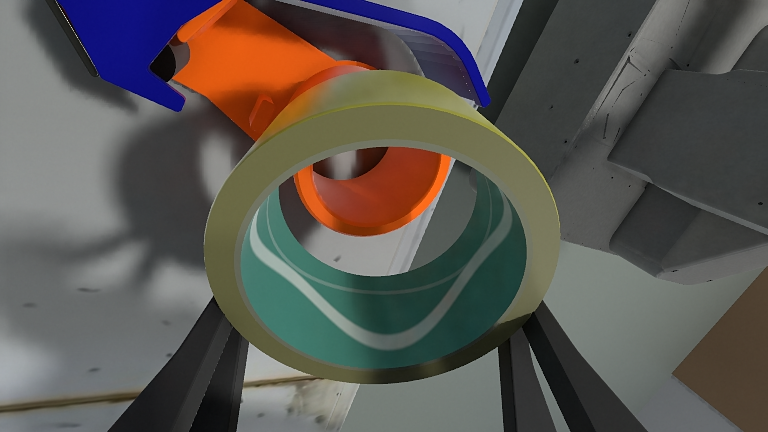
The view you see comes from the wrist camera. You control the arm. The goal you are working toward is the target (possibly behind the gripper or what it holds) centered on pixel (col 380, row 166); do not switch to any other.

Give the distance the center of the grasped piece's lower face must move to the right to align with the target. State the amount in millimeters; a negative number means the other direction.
9.1

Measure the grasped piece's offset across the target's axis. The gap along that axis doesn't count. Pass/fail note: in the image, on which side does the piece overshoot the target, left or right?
Left

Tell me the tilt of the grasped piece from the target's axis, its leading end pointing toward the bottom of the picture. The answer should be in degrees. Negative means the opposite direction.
-1.3

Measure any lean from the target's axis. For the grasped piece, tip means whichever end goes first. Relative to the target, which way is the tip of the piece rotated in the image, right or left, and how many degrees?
Right, 18.1 degrees

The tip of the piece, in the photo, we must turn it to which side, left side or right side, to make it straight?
left

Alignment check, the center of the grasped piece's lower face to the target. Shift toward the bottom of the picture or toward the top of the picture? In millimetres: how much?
Up, 4.6 mm

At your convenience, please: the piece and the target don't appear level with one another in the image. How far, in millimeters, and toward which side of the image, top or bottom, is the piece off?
Toward the bottom, 4.6 mm
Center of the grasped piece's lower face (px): (379, 201)
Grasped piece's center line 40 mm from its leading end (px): (385, 268)
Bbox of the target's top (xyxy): [295, 77, 451, 237]
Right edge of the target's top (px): (452, 156)
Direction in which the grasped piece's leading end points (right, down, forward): [-0.05, -0.52, 0.85]
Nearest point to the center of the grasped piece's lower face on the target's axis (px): (401, 186)
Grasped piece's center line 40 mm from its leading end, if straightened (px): (427, 260)
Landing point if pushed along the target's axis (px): (361, 178)
